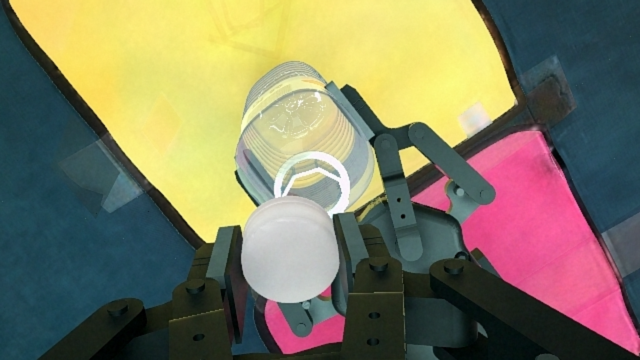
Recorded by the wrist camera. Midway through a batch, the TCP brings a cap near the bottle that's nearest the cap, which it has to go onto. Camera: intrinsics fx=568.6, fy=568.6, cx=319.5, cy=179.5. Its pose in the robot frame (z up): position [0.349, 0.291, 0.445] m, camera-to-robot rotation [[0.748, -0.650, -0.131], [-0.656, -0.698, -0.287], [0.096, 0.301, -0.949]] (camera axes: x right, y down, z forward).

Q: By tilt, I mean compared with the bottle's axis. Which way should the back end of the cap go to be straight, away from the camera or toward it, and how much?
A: Toward the camera, 5 degrees.
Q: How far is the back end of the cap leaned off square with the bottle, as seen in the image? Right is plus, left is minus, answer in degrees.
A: -2°
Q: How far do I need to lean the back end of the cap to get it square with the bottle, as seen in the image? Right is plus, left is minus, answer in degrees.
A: 2°
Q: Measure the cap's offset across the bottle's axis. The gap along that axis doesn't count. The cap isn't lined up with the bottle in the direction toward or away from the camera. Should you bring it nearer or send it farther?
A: Nearer
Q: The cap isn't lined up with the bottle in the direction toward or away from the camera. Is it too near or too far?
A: Too far
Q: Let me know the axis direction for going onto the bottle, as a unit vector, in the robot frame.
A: [0.00, 0.00, -1.00]
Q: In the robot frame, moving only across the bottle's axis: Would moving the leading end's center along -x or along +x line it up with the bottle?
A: +x
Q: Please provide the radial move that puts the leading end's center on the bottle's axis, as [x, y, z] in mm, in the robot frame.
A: [10.9, -4.5, 0.0]
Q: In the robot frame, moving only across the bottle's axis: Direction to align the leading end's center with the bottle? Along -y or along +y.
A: -y
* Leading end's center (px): (289, 237)
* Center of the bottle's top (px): (315, 200)
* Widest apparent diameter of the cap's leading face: 93 px
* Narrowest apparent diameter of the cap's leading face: 81 px
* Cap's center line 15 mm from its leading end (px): (290, 260)
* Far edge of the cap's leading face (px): (297, 276)
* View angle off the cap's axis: 28°
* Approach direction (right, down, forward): [-0.10, -0.30, 0.95]
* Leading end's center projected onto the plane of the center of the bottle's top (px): (286, 210)
